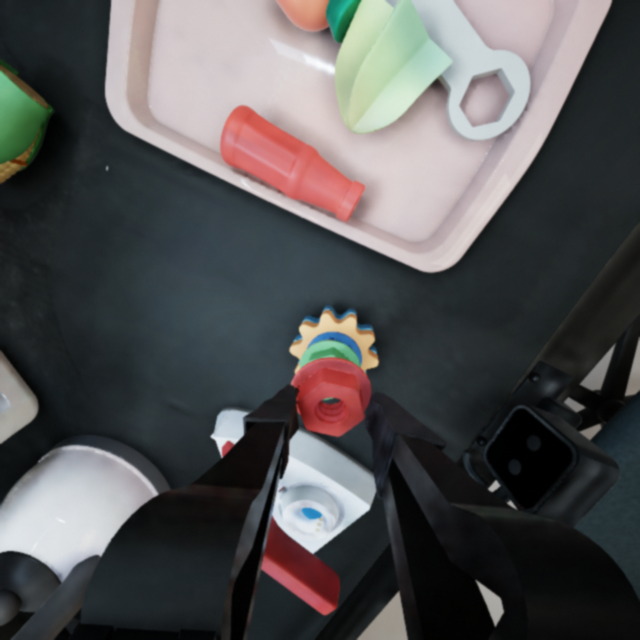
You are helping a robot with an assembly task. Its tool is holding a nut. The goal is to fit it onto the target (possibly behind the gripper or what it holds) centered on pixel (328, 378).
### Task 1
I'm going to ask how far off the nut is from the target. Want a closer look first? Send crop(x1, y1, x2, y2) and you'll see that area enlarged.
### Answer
crop(260, 250, 440, 430)
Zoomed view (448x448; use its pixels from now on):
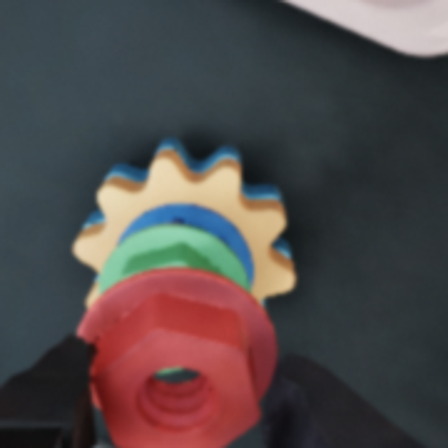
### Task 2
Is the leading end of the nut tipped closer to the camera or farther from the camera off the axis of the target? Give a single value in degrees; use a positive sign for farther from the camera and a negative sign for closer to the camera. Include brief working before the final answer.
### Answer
If it were straight, the nut would be seen about 30° from end-on
It's seen about 37° from end-on
Its back end leans 37 - 30 = 7° farther from the camera, so its leading end points closer to the camera
Answer: -7
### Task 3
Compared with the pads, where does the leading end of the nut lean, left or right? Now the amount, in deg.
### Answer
1 degree right
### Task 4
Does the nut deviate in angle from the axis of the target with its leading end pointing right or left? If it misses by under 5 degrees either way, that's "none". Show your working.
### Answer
Leading end at (175, 351)
10 mm back along its center line: (177, 390)
If it were straight, that would be at (169, 383)
The difference has a component of 8.6 px right
At about 6.32 px/mm, that's 8.6 / 6.32 = 1.4 mm
Its back end leans asin(1.4 / 10) = 8° that way, so its leading end points left
Answer: Left
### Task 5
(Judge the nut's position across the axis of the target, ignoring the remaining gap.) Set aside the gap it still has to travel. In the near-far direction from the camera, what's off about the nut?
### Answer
It's too near the camera.
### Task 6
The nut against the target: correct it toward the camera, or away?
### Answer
away
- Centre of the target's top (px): (169, 320)
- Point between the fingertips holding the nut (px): (181, 377)
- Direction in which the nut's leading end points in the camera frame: [0.01, -0.40, 0.92]
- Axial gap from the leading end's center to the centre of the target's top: 26.3 mm
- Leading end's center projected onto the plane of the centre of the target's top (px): (186, 287)
